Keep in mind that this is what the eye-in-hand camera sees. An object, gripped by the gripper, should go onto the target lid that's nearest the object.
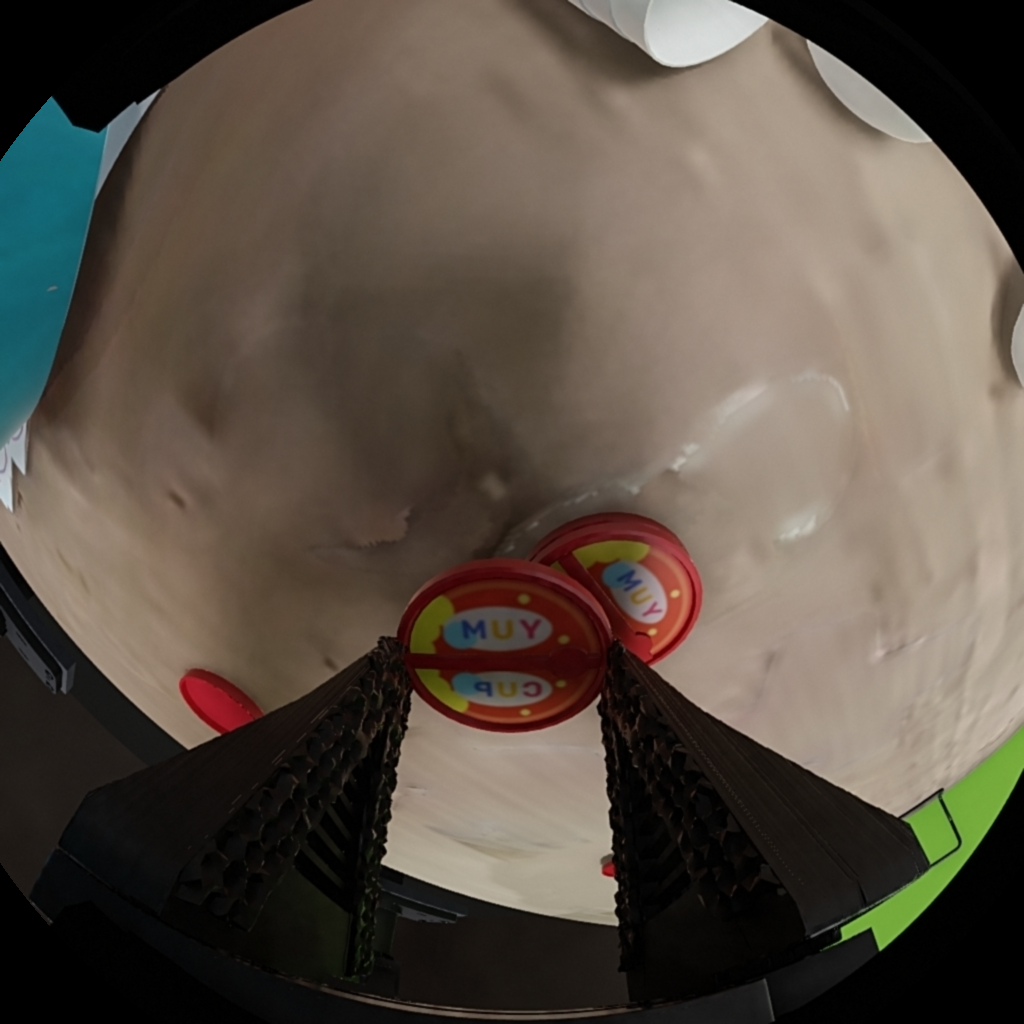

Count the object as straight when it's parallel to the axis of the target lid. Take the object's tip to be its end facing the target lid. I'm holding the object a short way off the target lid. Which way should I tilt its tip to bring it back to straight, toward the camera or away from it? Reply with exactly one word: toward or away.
toward

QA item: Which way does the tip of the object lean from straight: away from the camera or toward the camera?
The tip leans 5.3° away from the camera.
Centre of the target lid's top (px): (611, 616)
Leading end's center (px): (504, 652)
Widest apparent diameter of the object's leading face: 213 px
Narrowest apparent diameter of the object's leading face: 163 px
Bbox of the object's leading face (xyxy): [400, 558, 612, 722]
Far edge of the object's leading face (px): (515, 722)
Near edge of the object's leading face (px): (491, 558)
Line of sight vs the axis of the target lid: 41.3 deg
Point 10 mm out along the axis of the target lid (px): (616, 642)
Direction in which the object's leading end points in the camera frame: [0.05, -0.36, 0.93]
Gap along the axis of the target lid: 13.4 mm
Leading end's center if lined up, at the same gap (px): (618, 652)
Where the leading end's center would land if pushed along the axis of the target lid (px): (508, 616)
